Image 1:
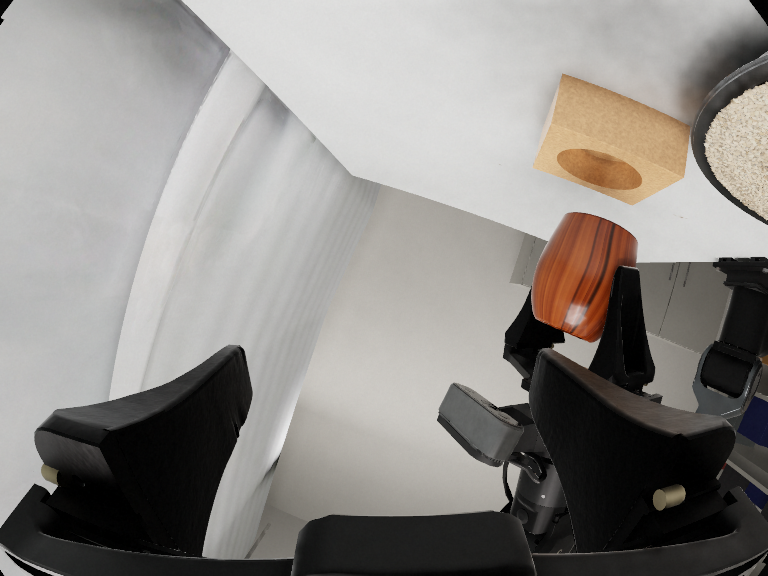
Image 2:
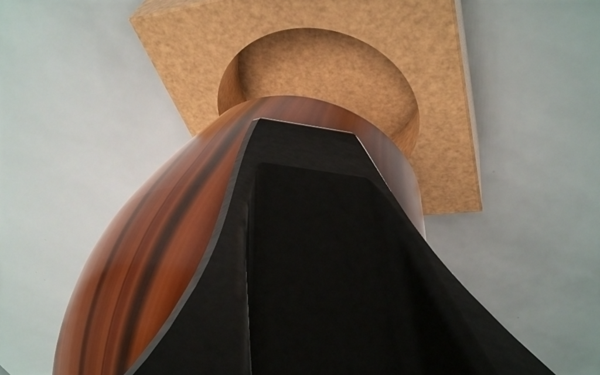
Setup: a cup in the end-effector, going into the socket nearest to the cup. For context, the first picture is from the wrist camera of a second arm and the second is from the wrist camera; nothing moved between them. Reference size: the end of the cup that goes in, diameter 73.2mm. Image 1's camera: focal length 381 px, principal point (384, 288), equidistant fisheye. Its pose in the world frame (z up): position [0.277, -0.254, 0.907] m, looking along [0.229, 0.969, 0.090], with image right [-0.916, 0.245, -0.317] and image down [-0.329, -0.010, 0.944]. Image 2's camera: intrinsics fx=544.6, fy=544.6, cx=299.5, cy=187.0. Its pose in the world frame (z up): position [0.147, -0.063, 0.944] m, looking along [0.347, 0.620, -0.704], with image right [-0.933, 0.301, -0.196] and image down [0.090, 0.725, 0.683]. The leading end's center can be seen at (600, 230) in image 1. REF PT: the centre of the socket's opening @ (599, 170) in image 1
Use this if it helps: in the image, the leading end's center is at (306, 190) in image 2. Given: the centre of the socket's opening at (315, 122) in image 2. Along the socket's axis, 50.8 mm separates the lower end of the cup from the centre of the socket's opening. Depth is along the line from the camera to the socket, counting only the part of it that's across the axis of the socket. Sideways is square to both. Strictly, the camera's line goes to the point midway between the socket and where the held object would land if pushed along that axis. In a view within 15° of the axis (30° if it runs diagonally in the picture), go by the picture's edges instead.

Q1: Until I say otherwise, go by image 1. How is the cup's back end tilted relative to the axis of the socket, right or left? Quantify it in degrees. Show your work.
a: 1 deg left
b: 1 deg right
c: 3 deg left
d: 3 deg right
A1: Leading end at (600, 230)
50 mm back along its center line: (579, 291)
If it were straight, that would be at (582, 292)
The difference has a component of 3.5 px left
At about 1.29 px/mm, that's 3.5 / 1.29 = 2.7 mm
Its back end leans asin(2.7 / 50) = 3° that way, so its leading end points right
Final answer: c
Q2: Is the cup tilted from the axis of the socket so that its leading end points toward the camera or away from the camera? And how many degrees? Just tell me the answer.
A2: 4 deg away
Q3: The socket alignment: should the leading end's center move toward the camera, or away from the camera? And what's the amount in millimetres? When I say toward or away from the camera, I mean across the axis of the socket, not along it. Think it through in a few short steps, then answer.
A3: Image 1: leading end at (600, 230), socket at (599, 170)
Image 2: leading end at (306, 190), socket at (315, 122)
Let g be the gap along the axis, d the offset away from image 1's camera, and s the offset to the right in image 1
s ≈ 12.9 mm
In image 1 it looks 43.7 mm out along the axis: 0.93 g + 0.37 d - 0.01 s = 43.7
In image 2 it looks 2.9 mm across the axis (right is positive): 0.69 d + 0.72 s = 2.9
Solving: g = 50.8 mm, d = -9.3 mm
Final answer: 9.3 mm away
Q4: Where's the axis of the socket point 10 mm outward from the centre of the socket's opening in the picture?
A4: (596, 181)
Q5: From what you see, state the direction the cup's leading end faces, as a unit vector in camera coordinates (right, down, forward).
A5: [0.39, -0.92, -0.06]
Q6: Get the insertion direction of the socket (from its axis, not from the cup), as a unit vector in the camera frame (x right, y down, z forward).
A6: [0.32, -0.94, -0.09]
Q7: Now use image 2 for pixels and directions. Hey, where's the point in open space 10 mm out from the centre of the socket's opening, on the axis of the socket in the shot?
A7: (310, 138)
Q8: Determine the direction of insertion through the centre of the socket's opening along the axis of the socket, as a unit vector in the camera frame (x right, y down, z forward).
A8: [0.20, -0.68, 0.70]
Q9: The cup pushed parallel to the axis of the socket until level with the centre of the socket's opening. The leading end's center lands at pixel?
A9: (333, 90)
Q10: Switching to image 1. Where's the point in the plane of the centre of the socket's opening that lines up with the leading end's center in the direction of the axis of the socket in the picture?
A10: (615, 170)
